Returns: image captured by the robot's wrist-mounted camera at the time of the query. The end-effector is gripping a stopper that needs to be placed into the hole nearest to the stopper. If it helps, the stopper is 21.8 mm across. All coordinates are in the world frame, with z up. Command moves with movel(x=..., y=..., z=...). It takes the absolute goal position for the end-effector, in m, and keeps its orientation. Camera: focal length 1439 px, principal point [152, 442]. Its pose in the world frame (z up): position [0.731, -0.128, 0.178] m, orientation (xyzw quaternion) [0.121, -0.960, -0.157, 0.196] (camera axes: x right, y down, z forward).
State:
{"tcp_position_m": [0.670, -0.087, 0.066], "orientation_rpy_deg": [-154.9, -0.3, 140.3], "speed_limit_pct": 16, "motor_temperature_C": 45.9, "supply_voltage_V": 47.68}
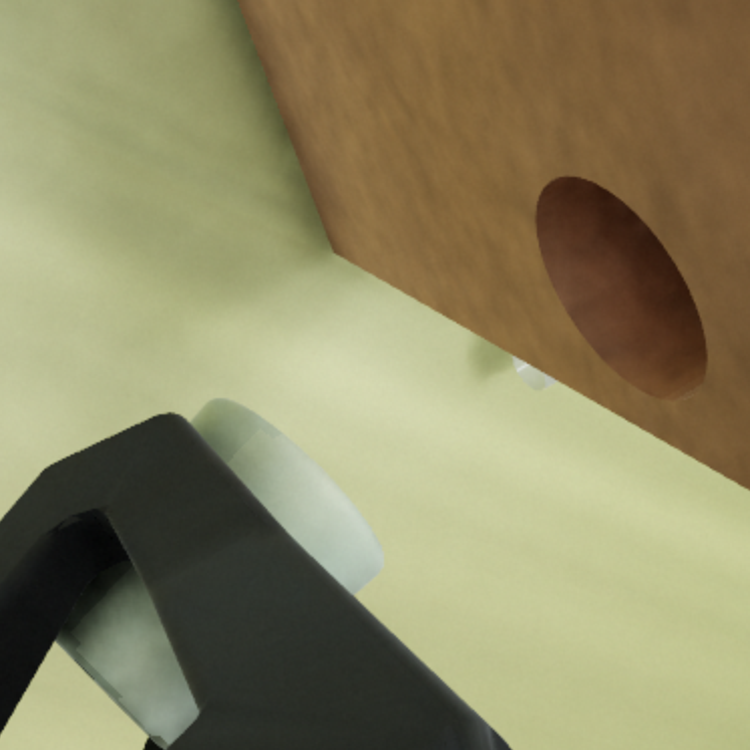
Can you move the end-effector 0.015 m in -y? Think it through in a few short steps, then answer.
Now at [0.670, -0.087, 0.066]
Move by [0.000, -0.015, 0.000]
x: 0.670 + 0.000 = 0.670
y: -0.087 - 0.015 = -0.102
z: 0.066 + 0.000 = 0.066
=> movel(x=0.670, y=-0.102, z=0.066)
